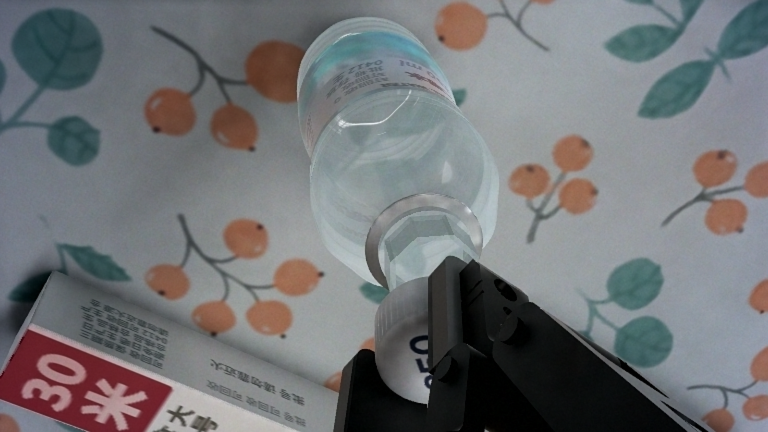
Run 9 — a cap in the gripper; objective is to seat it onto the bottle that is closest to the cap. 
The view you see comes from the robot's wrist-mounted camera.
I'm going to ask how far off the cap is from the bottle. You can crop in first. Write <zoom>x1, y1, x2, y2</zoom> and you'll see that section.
<zoom>320, 212, 540, 432</zoom>
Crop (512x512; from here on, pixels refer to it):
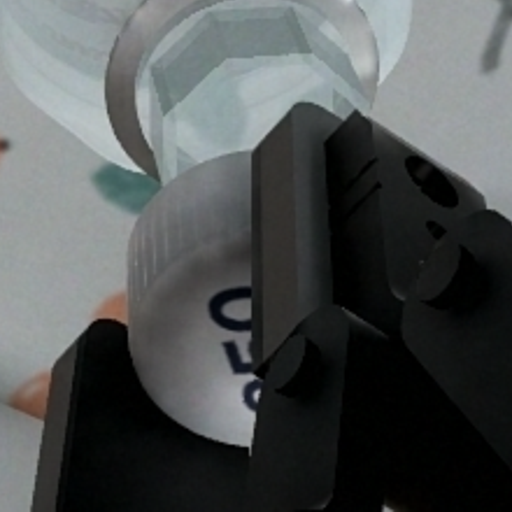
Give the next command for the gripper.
Swing the cap's back end 6 deg right, pivoting on its leading end. Shift the cap 4.4 mm right and 10.0 mm to the near side. Then slide it straight on.
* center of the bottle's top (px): (266, 147)
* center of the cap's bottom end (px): (260, 259)
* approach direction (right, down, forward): [-0.13, -0.46, 0.88]
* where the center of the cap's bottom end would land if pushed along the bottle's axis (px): (251, 230)
